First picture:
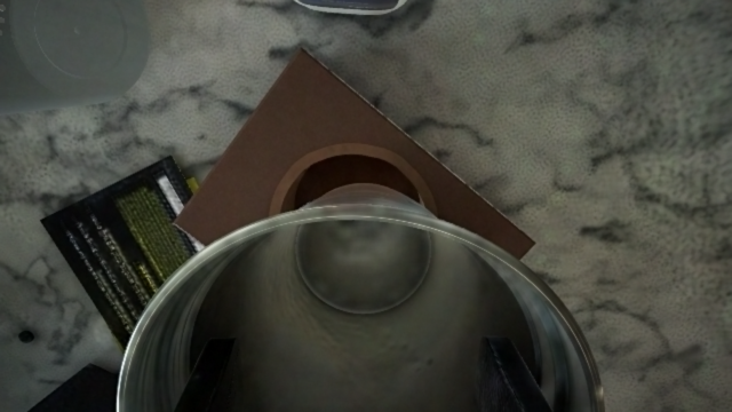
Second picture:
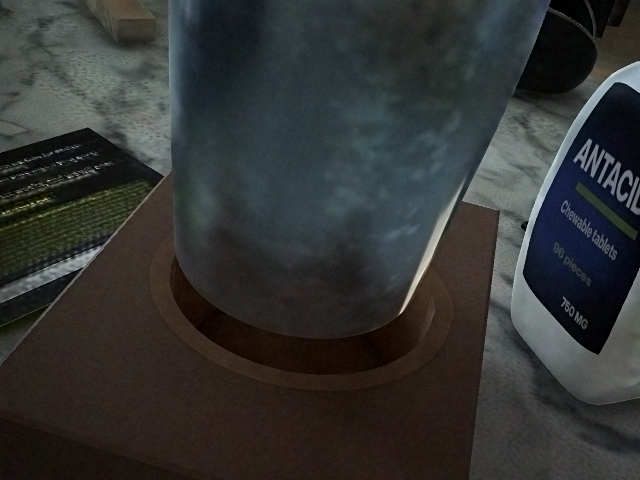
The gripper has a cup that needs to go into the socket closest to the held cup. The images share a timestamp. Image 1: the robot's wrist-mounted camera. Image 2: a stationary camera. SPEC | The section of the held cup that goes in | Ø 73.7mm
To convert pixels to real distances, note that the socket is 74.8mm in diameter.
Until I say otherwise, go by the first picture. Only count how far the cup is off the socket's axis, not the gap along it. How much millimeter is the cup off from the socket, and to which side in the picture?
7.1 mm to the right
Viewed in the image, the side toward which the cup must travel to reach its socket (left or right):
Left
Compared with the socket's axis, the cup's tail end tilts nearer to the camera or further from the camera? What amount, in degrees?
0°
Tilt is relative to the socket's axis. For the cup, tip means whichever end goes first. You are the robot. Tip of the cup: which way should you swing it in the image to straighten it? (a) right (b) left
a
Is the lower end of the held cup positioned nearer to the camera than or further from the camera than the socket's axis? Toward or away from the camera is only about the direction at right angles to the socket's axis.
further
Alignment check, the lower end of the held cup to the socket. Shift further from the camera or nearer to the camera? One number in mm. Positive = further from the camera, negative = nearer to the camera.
-5.5
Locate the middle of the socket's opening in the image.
(353, 227)
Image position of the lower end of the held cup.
(364, 248)
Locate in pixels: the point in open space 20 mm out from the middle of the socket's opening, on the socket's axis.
(350, 240)
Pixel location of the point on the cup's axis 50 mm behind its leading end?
(363, 292)
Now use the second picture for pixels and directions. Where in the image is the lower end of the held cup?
(299, 262)
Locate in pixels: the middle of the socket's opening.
(304, 282)
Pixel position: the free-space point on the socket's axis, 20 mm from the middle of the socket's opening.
(316, 222)
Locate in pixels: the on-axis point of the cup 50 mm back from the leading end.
(334, 89)
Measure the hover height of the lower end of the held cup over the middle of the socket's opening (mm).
12.3 mm
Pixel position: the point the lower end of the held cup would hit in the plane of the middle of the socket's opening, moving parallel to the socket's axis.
(292, 298)
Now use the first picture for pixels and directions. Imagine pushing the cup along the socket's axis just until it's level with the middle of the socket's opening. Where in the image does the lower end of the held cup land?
(365, 240)
